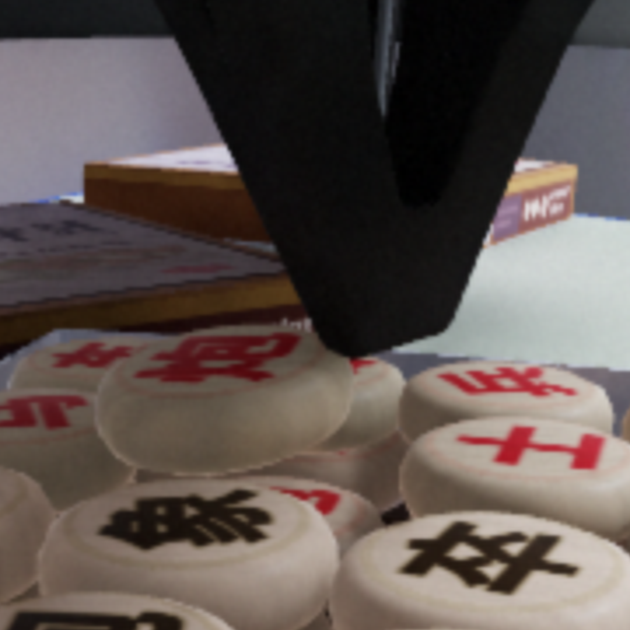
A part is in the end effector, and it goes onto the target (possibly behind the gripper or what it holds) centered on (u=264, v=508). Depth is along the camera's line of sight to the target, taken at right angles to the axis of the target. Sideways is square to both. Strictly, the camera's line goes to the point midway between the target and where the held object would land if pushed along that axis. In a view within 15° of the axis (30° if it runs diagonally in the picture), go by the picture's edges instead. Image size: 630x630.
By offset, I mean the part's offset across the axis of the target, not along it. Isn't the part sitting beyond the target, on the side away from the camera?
No
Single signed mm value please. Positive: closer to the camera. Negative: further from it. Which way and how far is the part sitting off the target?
2
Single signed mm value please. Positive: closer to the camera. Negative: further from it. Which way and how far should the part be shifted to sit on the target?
-2
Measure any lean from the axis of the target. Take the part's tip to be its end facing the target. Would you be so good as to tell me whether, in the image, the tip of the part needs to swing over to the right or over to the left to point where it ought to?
It needs to swing 7° over to the left.
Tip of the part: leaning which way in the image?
Right
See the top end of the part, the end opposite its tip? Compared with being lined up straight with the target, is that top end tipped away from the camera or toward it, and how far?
Toward the camera, 5 degrees.
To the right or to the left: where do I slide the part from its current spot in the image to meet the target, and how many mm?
To the right, 4 mm
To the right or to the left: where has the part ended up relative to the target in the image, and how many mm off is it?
To the left, 4 mm
